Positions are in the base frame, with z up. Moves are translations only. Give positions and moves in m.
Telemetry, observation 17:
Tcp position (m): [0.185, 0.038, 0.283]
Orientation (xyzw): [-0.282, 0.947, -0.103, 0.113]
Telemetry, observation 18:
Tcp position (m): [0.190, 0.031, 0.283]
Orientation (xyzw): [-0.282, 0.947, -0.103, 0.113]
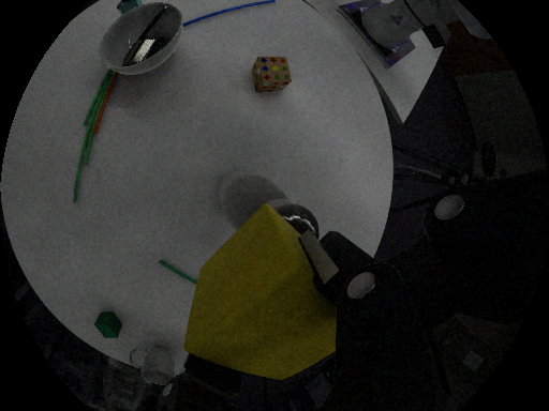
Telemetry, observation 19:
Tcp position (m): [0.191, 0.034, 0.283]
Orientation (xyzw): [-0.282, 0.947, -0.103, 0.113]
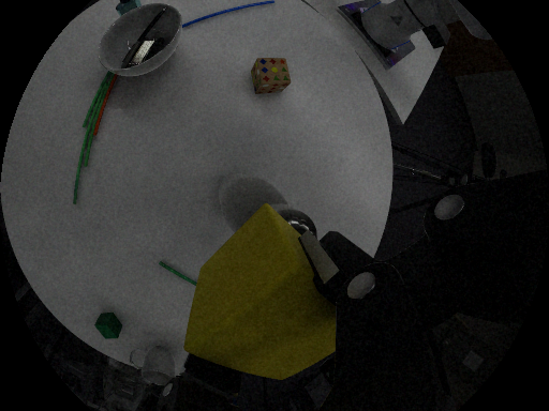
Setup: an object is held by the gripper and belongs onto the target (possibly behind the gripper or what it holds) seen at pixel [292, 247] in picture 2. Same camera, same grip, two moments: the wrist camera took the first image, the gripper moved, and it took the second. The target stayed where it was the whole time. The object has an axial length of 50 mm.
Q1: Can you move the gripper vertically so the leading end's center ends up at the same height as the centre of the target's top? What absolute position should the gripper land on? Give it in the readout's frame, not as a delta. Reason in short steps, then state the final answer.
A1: Now at [0.191, 0.034, 0.283]
Move by [0.000, 0.000, -0.010]
x: 0.191 + 0.000 = 0.191
y: 0.034 + 0.000 = 0.034
z: 0.283 - 0.010 = 0.273
Final answer: [0.191, 0.034, 0.273]
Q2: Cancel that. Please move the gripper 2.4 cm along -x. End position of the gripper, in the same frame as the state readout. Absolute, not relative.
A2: [0.167, 0.034, 0.283]
